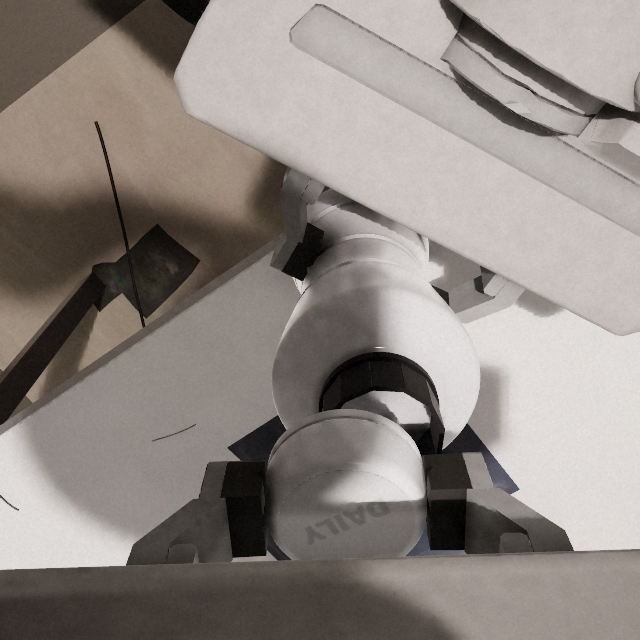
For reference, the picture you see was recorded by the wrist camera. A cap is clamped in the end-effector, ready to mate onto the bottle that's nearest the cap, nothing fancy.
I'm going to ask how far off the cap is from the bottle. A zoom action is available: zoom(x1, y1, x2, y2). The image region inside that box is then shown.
zoom(130, 310, 450, 630)
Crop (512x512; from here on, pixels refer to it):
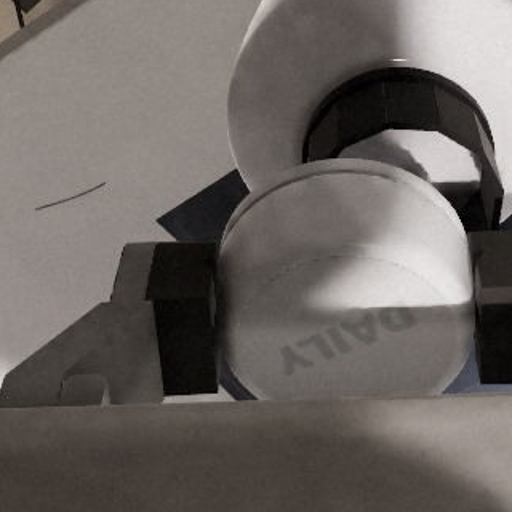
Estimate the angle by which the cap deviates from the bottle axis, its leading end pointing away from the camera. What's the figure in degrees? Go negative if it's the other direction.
-4
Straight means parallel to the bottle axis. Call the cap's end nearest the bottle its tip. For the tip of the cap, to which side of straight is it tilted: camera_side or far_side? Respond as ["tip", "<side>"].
["tip", "camera_side"]
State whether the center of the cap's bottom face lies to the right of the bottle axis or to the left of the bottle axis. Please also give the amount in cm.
left, 1.08 cm
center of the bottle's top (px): [404, 207]
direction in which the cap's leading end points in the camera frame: [0.01, -0.47, 0.88]
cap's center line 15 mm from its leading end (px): [346, 323]
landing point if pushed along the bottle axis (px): [341, 208]
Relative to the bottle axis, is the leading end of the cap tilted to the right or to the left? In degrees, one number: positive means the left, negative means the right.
0
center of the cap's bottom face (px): [343, 258]
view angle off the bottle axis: 34°
